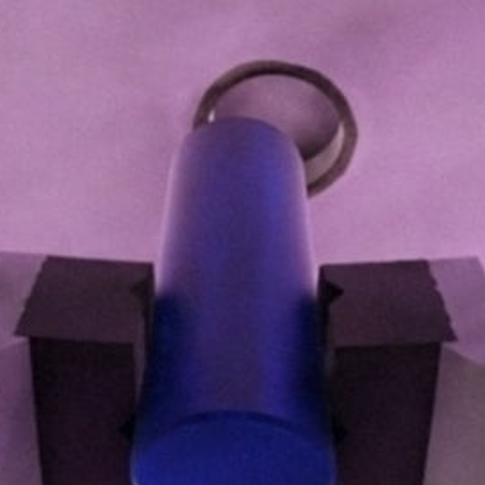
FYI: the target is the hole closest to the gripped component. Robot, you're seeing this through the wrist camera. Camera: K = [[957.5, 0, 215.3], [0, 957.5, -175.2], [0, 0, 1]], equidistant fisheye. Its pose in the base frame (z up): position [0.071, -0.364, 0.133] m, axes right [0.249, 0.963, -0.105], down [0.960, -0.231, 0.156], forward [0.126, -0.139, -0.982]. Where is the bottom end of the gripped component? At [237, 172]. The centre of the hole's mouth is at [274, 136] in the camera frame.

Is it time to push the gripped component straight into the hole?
No. Tilt the gripped component's back end 4° left, pivoting on its leading end. Move the gripped component 0.004 m right and 0.002 m to the far side. Then slide it straight in.
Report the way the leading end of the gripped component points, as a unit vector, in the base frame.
[-0.04, -0.07, -1.00]
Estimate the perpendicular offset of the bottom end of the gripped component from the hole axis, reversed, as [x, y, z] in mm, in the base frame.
[3.6, 3.1, 0.0]
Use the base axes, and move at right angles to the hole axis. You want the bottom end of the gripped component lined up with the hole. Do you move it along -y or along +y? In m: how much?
0.003 m +y
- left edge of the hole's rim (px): [206, 127]
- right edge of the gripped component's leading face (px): [303, 177]
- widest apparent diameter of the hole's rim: 137 px
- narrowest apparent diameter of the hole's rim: 117 px
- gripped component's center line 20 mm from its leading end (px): [235, 269]
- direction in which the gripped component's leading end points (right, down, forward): [0.03, -0.18, 0.98]
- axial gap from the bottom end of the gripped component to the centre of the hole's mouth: 0.015 m
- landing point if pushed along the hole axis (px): [246, 117]
